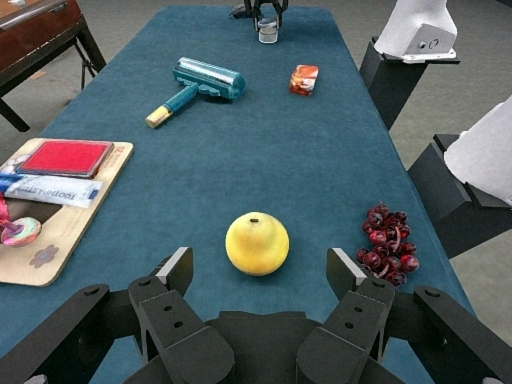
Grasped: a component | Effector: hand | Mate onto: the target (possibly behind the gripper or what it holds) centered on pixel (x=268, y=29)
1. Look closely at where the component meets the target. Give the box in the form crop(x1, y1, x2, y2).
crop(200, 0, 300, 100)
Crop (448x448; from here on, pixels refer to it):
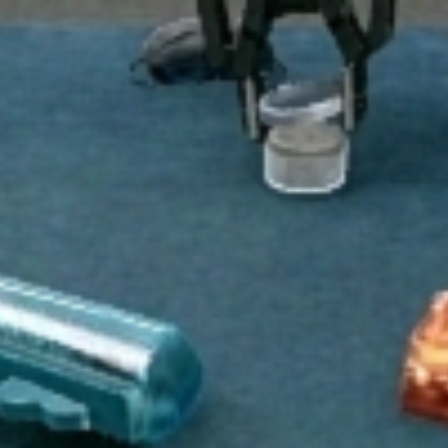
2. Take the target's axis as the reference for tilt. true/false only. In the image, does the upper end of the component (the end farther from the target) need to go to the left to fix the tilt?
false
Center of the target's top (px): (306, 133)
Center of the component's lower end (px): (303, 109)
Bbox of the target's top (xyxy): [268, 119, 345, 148]
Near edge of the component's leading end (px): (302, 125)
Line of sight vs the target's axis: 73 degrees
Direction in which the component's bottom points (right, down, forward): [0.17, 0.59, 0.79]
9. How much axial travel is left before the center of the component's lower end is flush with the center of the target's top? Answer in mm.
Hard to tell at this size: roughly 0 to 49 mm. A closer look would help.
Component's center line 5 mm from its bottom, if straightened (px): (303, 100)
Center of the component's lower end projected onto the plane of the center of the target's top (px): (302, 139)
